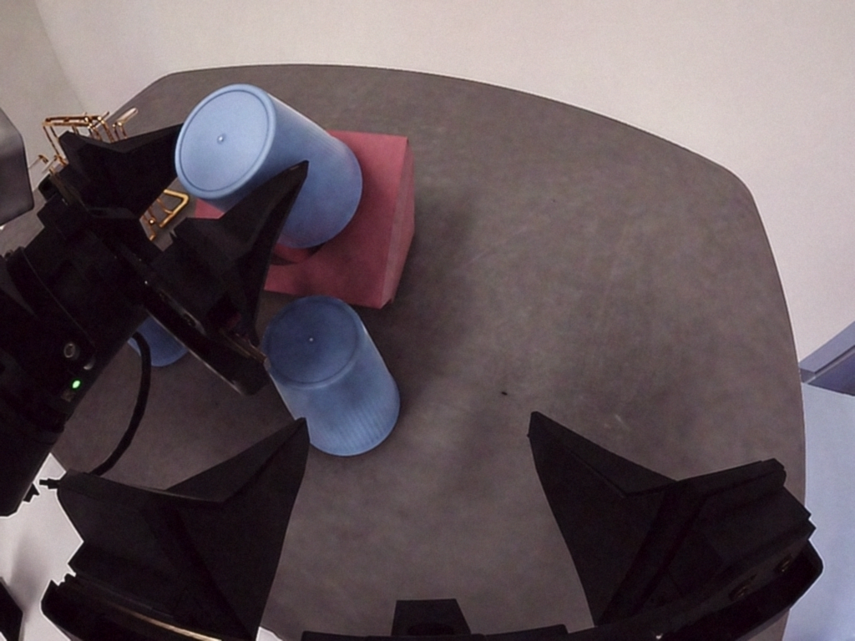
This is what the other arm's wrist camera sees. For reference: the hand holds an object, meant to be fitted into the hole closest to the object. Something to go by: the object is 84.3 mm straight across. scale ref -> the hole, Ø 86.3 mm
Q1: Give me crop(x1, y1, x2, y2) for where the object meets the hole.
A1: crop(180, 0, 500, 320)
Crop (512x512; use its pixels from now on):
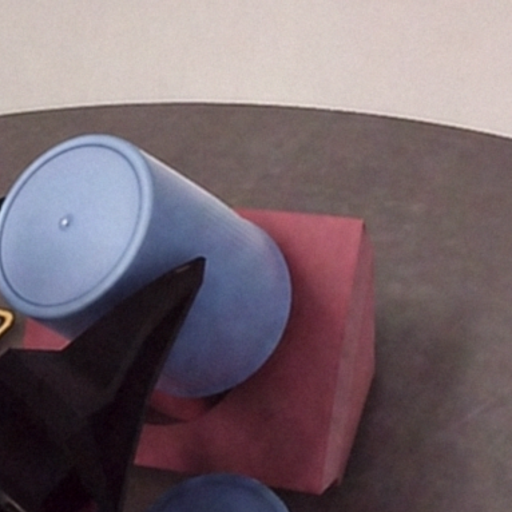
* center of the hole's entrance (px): (163, 332)
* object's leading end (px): (199, 303)
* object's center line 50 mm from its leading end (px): (149, 273)
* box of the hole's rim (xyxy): [85, 241, 252, 424]
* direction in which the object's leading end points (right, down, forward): [0.06, -0.10, 0.99]
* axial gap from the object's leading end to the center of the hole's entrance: 6 mm
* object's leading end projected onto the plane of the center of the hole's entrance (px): (204, 305)
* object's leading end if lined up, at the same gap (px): (158, 331)
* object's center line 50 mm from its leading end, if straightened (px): (151, 286)
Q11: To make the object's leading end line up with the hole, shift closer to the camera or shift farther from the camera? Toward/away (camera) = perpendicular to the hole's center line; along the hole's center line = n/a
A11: farther
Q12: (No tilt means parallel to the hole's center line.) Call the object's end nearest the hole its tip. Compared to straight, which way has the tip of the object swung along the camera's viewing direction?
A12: Toward the camera
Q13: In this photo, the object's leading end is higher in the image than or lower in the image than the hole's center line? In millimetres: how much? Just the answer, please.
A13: higher, 17 mm
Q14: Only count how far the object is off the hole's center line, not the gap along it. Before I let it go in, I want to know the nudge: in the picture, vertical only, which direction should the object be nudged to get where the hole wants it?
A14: Down
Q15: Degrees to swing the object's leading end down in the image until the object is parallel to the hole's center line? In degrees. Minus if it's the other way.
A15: -5
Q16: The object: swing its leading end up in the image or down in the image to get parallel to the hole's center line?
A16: up
